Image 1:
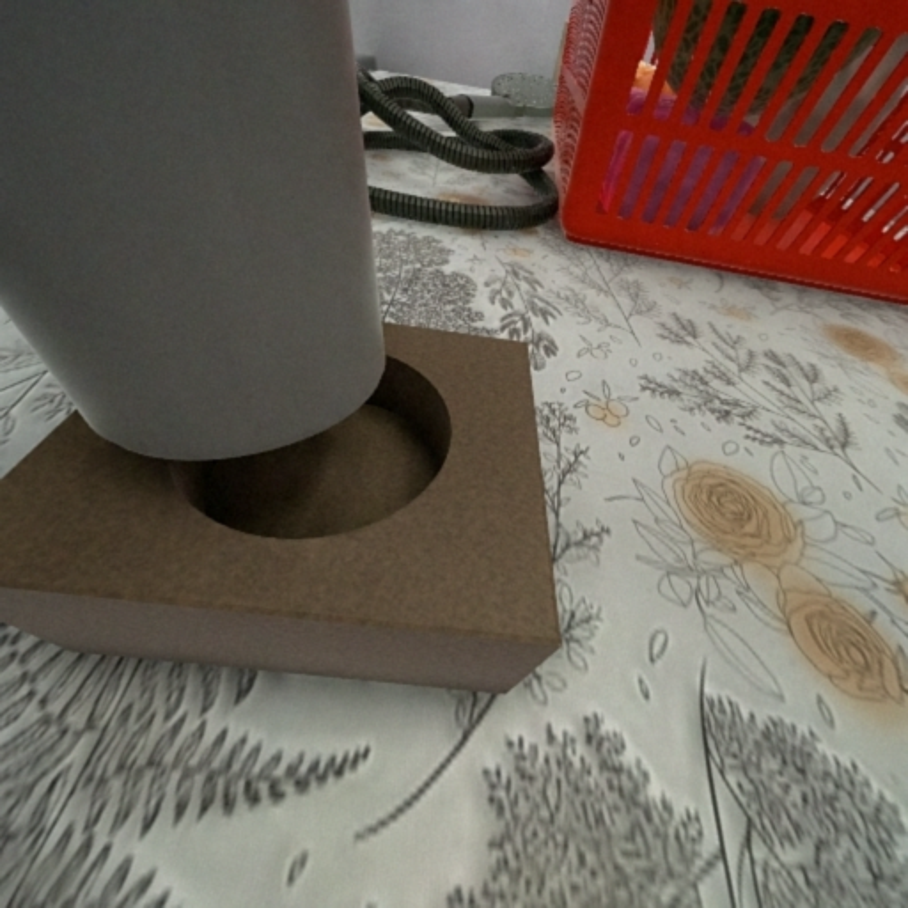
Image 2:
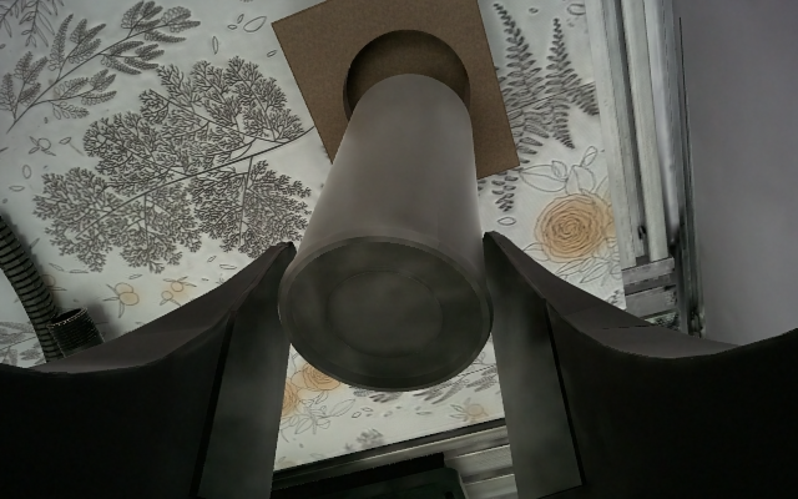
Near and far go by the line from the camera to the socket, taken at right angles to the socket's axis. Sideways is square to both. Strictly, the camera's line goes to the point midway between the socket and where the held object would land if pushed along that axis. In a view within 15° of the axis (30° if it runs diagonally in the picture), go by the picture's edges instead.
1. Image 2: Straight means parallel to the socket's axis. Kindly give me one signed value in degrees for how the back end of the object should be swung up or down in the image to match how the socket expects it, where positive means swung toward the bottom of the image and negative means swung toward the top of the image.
-8°
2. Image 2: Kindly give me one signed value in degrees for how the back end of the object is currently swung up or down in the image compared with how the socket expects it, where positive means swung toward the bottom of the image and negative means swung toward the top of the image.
+8°
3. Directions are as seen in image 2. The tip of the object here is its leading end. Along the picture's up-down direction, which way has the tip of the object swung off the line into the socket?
Upward
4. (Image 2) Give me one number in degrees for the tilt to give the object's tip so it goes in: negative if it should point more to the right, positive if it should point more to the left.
+5°
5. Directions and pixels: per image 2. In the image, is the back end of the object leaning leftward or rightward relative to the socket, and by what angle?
Leftward, 5°
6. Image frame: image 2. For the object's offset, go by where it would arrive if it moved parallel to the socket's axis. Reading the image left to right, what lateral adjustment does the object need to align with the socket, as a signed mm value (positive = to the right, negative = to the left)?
-2 mm
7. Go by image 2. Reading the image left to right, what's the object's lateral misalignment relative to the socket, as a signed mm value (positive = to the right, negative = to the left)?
+2 mm
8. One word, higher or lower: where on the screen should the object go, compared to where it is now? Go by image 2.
higher
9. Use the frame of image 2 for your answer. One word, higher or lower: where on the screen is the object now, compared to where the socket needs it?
lower
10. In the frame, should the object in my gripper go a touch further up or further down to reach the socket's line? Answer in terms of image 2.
up
